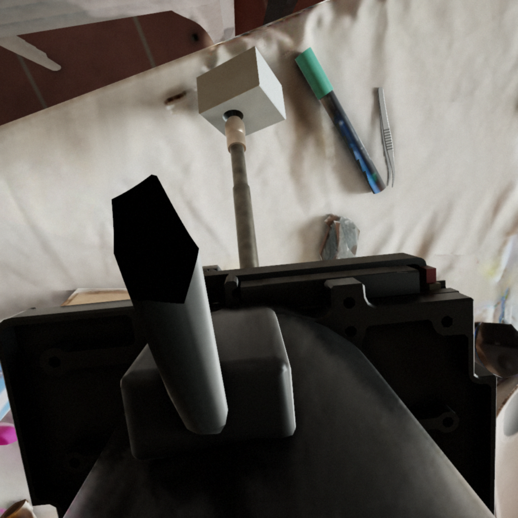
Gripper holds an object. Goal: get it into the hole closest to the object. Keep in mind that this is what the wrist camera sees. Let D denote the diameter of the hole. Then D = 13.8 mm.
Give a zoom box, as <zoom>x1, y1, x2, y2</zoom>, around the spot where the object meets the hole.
<zoom>170, 70, 290, 190</zoom>
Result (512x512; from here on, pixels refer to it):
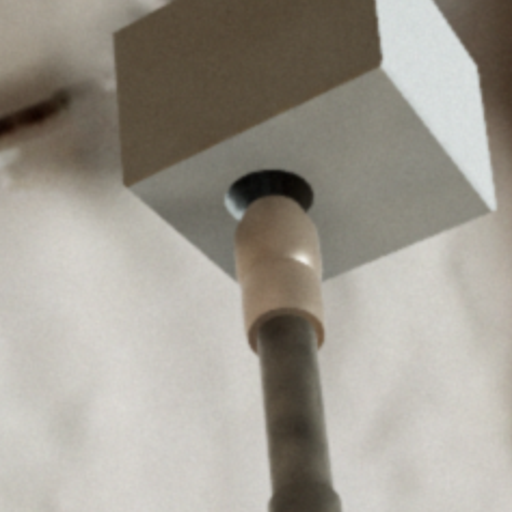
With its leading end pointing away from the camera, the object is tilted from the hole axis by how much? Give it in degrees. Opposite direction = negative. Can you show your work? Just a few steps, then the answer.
Leading end at (273, 216)
50 mm back along its center line: (299, 463)
If it were straight, that would be at (301, 506)
The difference has a component of 35.4 px closer to the camera
At about 3.12 px/mm, that's 35.4 / 3.12 = 11.3 mm
Its rear end leans asin(11.3 / 50) = 13° that way, so its leading end points farther from the camera
Answer: 13
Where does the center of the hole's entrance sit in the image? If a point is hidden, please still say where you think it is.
(269, 199)
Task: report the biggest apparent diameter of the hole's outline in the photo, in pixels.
88 px
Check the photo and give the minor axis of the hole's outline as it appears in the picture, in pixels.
57 px
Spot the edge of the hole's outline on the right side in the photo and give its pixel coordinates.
(313, 195)
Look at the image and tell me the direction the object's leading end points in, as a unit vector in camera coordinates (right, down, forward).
[-0.11, -0.89, 0.45]
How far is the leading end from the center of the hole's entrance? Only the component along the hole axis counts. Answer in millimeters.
2.9 mm
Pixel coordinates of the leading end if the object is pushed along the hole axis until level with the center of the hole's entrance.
(271, 200)
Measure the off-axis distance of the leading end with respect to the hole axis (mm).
0.5 mm
